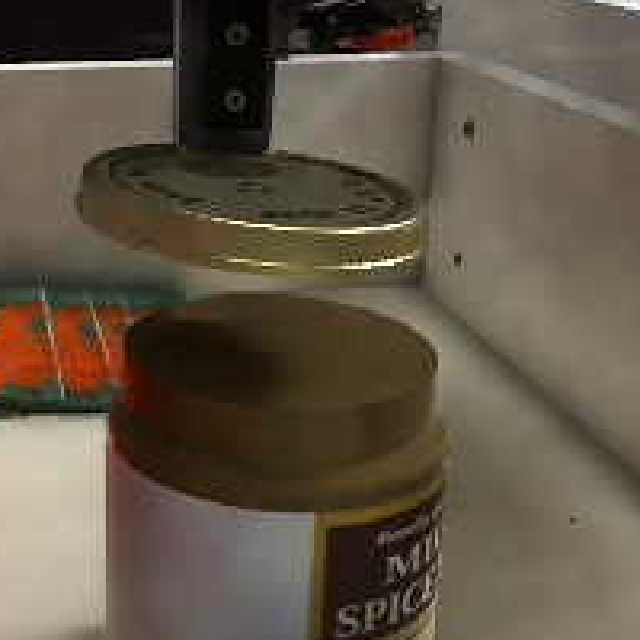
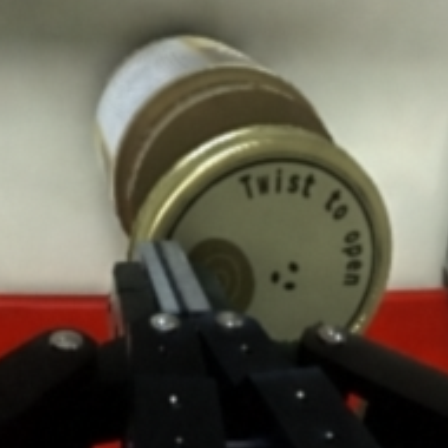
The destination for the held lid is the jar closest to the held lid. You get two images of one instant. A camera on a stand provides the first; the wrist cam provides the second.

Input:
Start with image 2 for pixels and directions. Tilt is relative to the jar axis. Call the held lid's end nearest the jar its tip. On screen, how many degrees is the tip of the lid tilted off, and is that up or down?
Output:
5.4°, down
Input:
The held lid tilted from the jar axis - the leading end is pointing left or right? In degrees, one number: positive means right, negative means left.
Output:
-0.6
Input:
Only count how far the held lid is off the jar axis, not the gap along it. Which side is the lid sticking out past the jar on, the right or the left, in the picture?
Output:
left
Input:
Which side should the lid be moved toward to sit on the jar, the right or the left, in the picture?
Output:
right
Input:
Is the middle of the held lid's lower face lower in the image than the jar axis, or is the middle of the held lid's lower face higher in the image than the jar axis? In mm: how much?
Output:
lower, 7.0 mm
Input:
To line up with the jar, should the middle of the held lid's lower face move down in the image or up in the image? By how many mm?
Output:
up, 7.0 mm
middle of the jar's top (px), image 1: x=276, y=345
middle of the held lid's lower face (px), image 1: x=246, y=222
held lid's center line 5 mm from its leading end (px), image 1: x=249, y=199
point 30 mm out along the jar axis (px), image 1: x=282, y=211
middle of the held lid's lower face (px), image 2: x=261, y=262
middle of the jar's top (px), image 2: x=242, y=199
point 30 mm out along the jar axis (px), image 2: x=274, y=242
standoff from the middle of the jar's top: 27.4 mm
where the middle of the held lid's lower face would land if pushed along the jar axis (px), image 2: x=233, y=221
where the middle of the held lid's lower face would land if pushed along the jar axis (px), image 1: x=242, y=343
